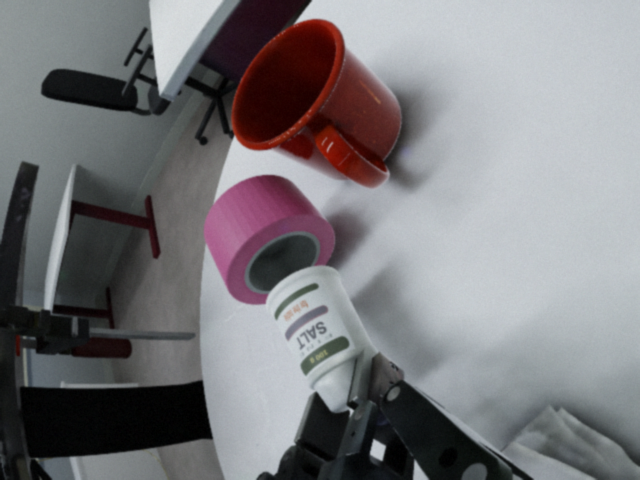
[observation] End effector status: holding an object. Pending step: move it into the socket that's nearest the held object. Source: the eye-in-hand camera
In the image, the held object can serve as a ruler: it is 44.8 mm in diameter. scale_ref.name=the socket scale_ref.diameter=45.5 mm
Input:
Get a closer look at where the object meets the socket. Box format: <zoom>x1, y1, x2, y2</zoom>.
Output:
<zoom>130, 160, 400, 430</zoom>
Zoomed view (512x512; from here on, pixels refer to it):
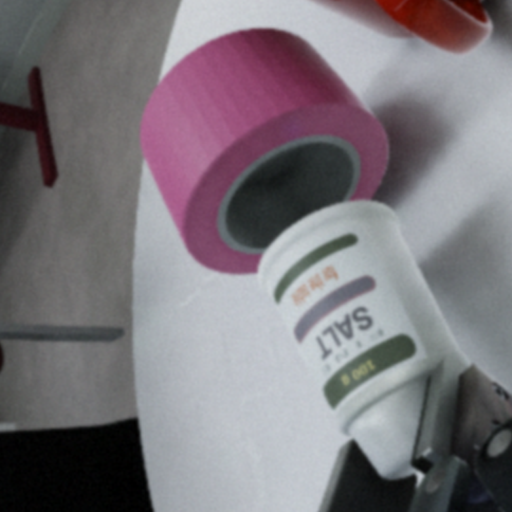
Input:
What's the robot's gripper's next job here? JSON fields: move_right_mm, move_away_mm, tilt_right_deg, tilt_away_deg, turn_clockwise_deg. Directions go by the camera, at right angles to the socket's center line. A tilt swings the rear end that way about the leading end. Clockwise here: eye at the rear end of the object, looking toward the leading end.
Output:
{"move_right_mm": -0.4, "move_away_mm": 0.7, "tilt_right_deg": 6, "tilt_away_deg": -1, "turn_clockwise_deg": 0}
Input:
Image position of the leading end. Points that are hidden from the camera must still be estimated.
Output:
[327, 248]
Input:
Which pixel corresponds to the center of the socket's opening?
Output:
[291, 198]
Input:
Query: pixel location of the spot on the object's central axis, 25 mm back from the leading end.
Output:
[364, 319]
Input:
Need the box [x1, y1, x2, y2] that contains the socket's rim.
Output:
[226, 142, 353, 248]
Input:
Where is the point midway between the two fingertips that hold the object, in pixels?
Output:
[421, 417]
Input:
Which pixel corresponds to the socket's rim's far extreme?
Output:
[313, 230]
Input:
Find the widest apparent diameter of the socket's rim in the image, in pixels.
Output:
143
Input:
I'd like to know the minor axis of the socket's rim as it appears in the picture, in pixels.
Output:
83
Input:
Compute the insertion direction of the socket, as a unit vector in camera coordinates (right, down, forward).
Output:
[-0.52, -0.64, 0.57]
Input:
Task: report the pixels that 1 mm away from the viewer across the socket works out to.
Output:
1.8
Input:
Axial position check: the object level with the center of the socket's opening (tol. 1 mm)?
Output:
No
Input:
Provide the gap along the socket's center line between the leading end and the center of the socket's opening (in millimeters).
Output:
22.7
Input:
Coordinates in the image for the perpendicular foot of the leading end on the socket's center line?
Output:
[326, 250]
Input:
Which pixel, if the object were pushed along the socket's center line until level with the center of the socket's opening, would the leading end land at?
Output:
[292, 196]
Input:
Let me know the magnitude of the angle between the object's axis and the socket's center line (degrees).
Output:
6
